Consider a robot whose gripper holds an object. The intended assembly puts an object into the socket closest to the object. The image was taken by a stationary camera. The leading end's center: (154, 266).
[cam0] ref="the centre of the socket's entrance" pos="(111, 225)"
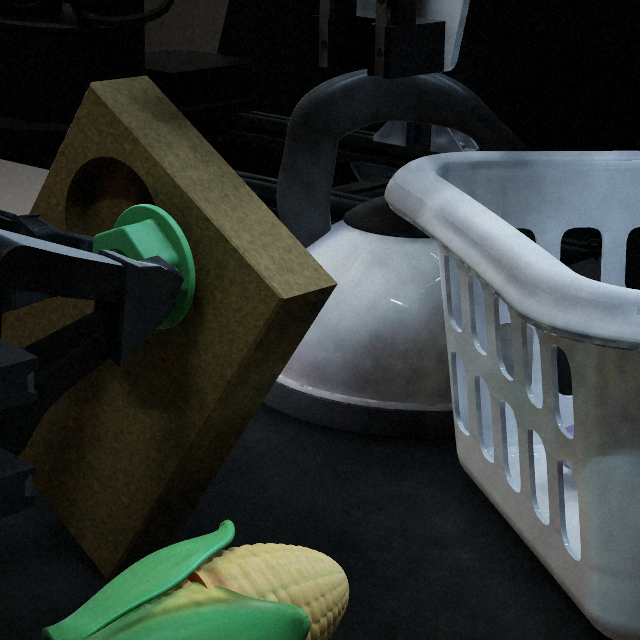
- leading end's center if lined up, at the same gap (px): (99, 228)
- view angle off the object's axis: 52 deg
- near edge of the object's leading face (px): (194, 258)
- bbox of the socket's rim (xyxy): [64, 156, 160, 293]
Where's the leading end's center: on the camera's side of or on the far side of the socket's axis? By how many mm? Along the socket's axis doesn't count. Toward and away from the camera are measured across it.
camera's side, 18.5 mm
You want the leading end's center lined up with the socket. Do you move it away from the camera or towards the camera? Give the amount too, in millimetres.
away, 18.5 mm
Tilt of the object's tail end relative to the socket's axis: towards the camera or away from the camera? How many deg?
away, 5 deg
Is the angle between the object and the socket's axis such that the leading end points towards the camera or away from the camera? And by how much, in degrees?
towards, 5 deg
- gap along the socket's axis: 4.6 mm
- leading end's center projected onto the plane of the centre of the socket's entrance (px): (166, 263)
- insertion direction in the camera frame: [0.64, -0.20, 0.74]
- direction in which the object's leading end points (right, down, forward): [0.70, -0.20, 0.68]
